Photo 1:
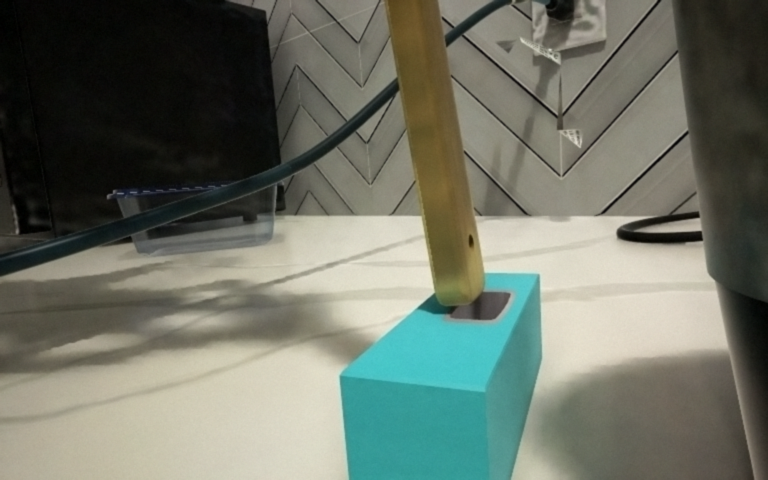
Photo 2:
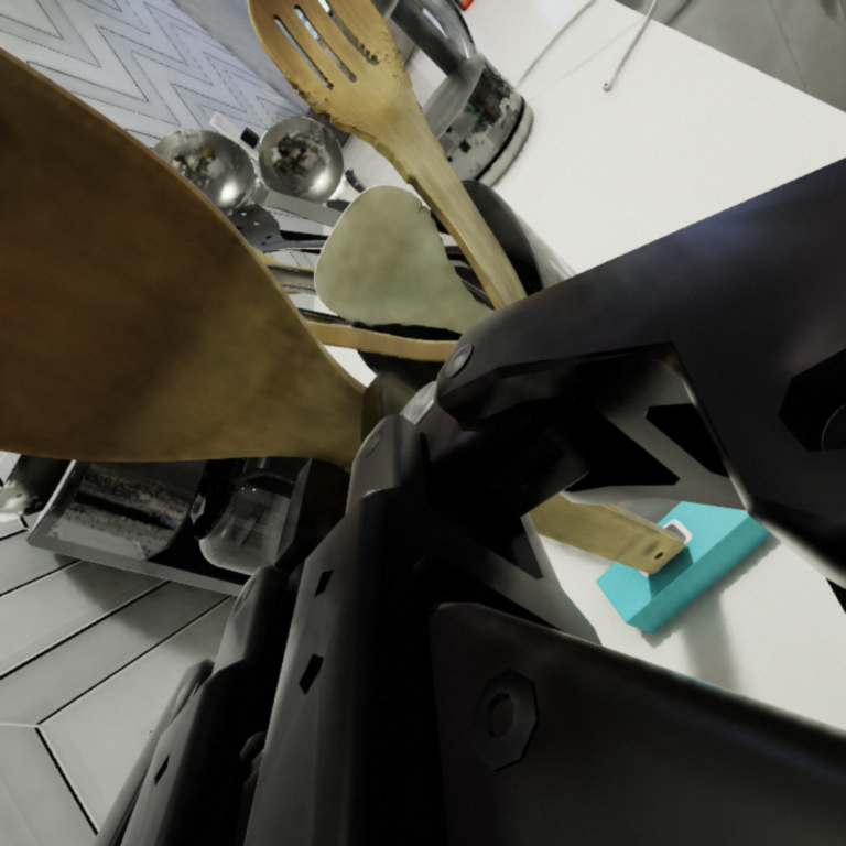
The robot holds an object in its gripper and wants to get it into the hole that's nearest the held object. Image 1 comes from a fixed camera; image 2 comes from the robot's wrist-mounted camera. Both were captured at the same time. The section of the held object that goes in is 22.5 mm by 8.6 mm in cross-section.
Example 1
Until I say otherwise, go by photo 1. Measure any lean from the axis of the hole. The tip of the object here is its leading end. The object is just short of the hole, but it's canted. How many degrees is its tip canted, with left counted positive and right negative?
-6°

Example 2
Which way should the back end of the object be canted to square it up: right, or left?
It should be canted right.
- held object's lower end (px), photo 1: x=465, y=298

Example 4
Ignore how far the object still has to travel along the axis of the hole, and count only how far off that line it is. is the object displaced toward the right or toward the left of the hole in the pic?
toward the left
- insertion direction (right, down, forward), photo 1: [0.08, 0.99, 0.14]
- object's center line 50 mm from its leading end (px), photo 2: x=617, y=533
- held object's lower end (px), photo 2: x=664, y=554
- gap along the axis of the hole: 1.3 mm
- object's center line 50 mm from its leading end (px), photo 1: x=433, y=106
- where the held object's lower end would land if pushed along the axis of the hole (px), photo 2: x=666, y=554

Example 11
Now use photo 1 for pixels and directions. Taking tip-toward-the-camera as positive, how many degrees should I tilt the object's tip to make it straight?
-2 degrees
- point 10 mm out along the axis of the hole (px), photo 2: x=650, y=541
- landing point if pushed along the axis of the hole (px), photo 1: x=465, y=303

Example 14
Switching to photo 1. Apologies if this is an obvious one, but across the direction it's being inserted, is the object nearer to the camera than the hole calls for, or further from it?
further

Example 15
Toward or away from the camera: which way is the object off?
Away from the camera
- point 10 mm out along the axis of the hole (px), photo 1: x=481, y=266
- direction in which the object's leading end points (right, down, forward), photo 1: [0.17, 0.98, 0.08]
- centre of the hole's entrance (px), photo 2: x=660, y=547
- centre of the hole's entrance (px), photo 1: x=483, y=304
